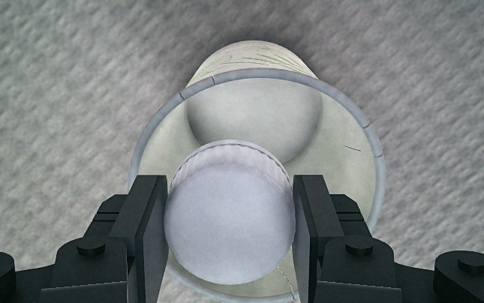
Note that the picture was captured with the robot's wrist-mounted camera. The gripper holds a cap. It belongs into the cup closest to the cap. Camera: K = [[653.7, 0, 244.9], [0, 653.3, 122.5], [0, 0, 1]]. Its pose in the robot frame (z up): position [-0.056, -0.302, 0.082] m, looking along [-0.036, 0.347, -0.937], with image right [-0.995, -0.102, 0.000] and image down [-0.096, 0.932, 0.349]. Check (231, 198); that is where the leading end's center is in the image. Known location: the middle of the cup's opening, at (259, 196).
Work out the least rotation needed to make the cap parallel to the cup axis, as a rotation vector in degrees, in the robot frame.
[-5, -1, 0]

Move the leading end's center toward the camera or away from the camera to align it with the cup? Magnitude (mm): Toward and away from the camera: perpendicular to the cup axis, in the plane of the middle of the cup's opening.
5.5 mm away

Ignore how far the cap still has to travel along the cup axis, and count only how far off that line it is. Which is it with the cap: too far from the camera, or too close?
Too close to the camera, 5.5 mm.

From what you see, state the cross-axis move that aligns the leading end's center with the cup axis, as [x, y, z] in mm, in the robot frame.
[-8.1, 4.7, 0.0]

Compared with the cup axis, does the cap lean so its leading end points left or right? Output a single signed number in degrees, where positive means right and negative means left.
0

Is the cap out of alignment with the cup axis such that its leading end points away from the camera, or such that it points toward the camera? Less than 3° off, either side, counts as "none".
Away

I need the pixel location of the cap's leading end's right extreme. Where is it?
(292, 197)

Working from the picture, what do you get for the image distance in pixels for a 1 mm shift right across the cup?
3.6

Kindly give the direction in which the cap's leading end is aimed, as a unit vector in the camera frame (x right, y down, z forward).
[0.00, -0.27, 0.96]

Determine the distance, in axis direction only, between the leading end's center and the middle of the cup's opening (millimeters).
11.6

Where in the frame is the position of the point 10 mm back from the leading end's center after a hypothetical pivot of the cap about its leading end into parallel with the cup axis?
(230, 216)

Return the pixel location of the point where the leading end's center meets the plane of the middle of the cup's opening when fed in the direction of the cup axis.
(232, 178)
